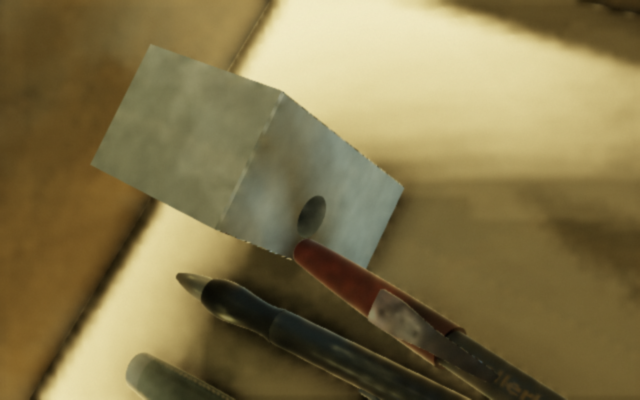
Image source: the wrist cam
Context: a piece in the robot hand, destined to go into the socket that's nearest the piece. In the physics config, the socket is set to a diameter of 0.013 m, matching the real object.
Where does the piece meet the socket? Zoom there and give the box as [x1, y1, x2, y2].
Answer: [210, 160, 410, 360]
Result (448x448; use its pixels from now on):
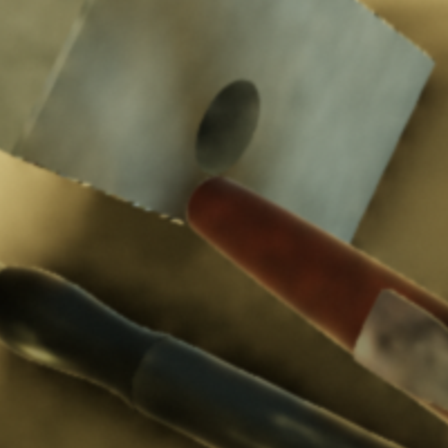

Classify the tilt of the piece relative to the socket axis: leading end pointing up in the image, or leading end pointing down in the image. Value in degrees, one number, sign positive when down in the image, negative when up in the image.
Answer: -5

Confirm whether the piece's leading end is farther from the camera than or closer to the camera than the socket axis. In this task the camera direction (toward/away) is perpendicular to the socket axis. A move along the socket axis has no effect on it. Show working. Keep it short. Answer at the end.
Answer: Leading end at [208, 202], socket at [228, 127]
Gap along the axis ≈ 3.9 mm
Pushed straight in, it lands at [184, 190]
Its miss has a component of 12.0 px closer to the camera
Scale that way ≈ 4.16 px/mm
Offset = 12.0 / 4.16 = 2.9 mm
Answer: closer

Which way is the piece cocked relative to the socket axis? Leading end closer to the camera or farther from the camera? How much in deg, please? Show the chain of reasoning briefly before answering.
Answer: If it were straight, the piece would be seen about 59° from end-on
It's seen about 46° from end-on
Its rear end leans 59 - 46 = 13° closer to the camera, so its leading end points farther from the camera
Answer: 13 deg farther
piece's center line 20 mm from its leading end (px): [312, 271]
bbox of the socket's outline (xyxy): [195, 79, 260, 174]
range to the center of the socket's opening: 21.1 cm
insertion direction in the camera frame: [-0.78, -0.35, 0.52]
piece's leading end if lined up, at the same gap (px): [252, 138]
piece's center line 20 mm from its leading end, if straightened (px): [338, 266]
